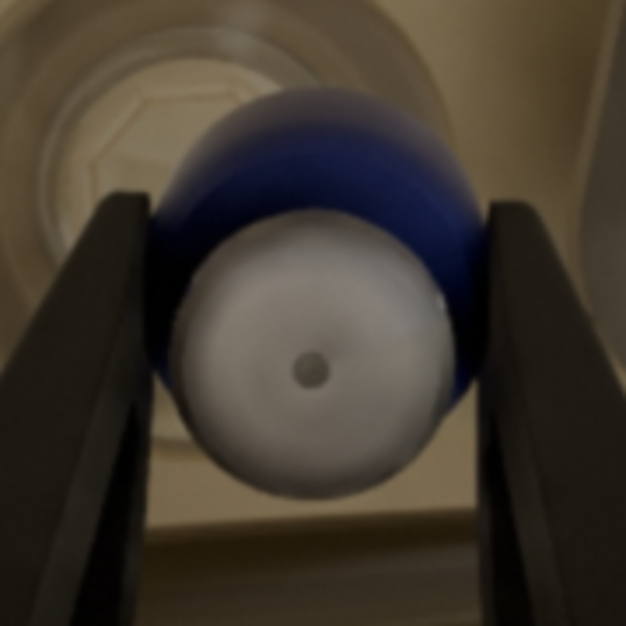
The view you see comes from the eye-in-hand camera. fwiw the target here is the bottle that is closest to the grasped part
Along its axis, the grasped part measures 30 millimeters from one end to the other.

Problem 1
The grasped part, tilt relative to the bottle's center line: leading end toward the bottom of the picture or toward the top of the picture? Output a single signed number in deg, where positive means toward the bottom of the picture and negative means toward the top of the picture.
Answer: -13

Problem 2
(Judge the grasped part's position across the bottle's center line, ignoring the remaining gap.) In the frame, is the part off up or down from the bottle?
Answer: down

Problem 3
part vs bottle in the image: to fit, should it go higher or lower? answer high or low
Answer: high

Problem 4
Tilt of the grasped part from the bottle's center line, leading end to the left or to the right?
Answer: right

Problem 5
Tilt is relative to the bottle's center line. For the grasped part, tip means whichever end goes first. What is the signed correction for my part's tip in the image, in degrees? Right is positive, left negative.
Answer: -5°

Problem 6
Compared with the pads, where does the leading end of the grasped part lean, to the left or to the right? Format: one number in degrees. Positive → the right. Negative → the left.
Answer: 0

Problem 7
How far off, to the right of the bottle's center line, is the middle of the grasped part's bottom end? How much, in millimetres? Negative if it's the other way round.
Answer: 9.8

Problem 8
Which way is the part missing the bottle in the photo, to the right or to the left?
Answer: It's missing it to the right.
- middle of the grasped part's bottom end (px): (319, 250)
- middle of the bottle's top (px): (196, 199)
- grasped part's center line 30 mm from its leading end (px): (311, 370)
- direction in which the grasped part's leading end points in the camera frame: [0.02, -0.18, 0.98]

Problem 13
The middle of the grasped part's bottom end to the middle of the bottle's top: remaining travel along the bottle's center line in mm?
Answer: Can't tell exactly when looking along the axis: roughly 0 to 7 mm. A look from the side would help.
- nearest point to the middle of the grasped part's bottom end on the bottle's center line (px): (196, 199)
